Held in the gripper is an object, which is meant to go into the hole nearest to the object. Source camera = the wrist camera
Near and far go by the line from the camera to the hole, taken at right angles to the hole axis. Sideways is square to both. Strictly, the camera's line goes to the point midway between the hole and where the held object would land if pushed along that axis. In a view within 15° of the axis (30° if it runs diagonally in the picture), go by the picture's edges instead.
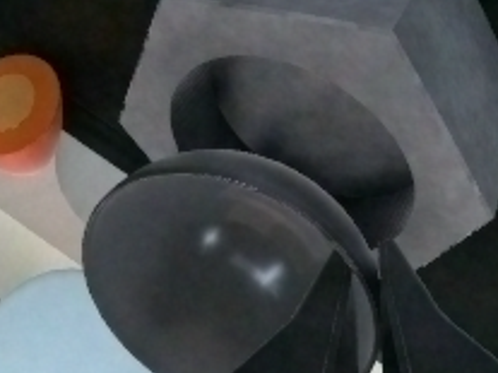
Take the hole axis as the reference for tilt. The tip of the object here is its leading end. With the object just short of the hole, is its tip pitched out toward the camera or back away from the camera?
Back away from the camera
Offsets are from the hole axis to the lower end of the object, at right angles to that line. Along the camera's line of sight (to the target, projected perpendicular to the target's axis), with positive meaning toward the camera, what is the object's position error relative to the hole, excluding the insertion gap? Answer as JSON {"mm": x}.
{"mm": -10}
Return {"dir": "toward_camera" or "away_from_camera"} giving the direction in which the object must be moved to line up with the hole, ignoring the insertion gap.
{"dir": "toward_camera"}
